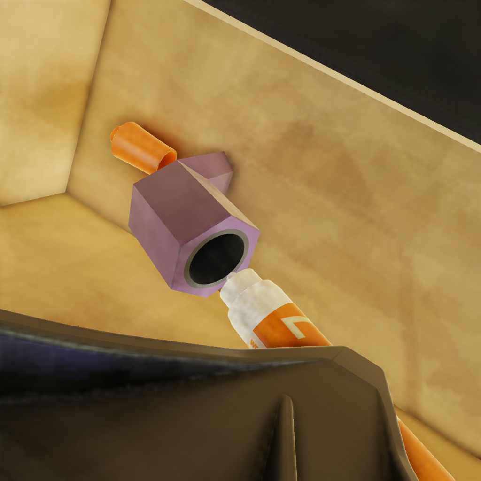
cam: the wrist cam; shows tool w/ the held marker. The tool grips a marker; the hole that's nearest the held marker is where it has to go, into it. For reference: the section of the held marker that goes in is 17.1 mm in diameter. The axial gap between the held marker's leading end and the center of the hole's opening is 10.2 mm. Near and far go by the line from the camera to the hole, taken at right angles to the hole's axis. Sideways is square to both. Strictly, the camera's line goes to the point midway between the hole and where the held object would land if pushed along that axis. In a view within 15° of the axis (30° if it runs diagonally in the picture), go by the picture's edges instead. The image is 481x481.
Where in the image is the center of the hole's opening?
(217, 259)
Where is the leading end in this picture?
(229, 274)
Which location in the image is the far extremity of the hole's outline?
(229, 273)
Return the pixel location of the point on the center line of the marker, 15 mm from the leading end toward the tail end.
(260, 311)
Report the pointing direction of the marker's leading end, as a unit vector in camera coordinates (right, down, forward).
[-0.59, -0.65, 0.48]
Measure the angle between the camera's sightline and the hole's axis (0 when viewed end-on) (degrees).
54
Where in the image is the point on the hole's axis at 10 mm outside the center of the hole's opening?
(234, 280)
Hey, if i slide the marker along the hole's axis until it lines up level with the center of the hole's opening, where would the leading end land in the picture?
(211, 253)
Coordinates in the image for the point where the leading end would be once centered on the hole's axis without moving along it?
(235, 280)
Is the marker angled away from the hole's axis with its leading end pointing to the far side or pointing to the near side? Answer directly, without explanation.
near side
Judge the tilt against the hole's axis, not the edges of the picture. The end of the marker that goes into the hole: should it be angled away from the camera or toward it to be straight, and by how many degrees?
Away from the camera, 7°
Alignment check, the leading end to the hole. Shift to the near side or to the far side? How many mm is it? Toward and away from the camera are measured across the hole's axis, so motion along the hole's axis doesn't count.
4.7 mm to the far side
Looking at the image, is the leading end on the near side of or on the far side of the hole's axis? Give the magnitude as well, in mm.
4.7 mm to the near side
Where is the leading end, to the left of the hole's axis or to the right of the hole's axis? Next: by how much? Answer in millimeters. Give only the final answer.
0.2 mm left
